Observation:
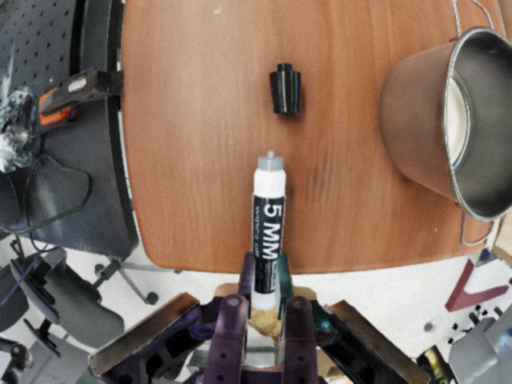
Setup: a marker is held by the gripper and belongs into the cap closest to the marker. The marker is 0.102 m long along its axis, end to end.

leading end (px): [271, 150]
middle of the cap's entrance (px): [286, 113]
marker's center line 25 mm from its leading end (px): [269, 196]
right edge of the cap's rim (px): [299, 113]
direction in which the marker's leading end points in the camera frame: [0.03, -0.95, -0.30]
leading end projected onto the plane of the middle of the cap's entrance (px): [269, 112]
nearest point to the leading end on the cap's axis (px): [287, 146]
